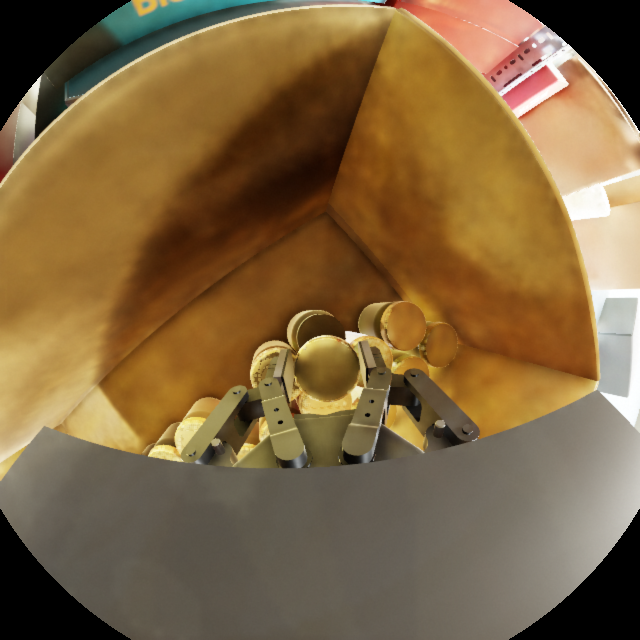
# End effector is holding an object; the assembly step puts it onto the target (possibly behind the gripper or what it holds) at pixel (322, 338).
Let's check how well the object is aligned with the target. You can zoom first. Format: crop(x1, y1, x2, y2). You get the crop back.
crop(270, 270, 420, 420)
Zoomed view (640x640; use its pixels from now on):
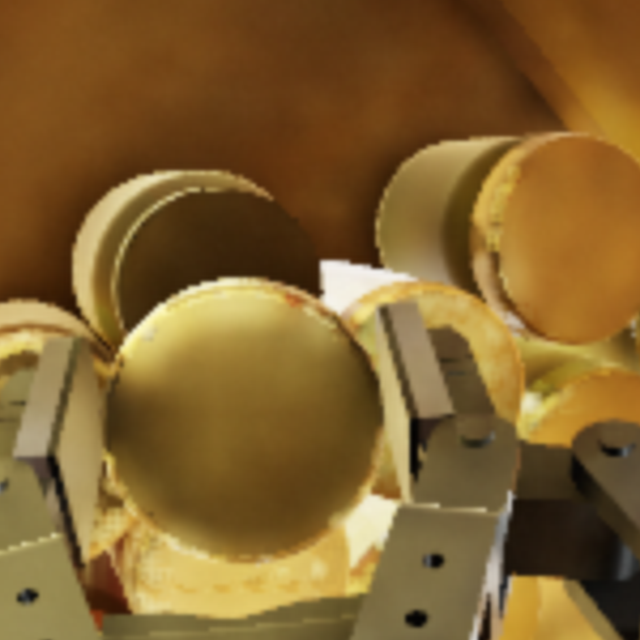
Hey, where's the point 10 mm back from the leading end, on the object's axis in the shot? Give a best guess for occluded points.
x=242, y=427
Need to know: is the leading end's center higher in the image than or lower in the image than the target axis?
Lower
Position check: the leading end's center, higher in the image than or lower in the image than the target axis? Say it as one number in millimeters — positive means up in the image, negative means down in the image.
-20.0
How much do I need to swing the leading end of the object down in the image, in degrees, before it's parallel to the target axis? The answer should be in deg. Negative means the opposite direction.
-4.1
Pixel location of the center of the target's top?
x=225, y=292
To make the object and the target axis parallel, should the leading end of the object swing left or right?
Left
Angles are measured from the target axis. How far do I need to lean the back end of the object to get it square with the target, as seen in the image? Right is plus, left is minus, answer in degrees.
15.9°
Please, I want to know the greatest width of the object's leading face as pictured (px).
282
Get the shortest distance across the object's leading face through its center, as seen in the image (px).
275
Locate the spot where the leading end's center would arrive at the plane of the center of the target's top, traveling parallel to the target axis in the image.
x=205, y=387
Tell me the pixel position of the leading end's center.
x=243, y=419
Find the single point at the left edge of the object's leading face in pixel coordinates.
x=103, y=420
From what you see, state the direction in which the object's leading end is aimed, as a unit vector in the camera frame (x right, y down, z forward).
[0.06, 0.05, 1.00]
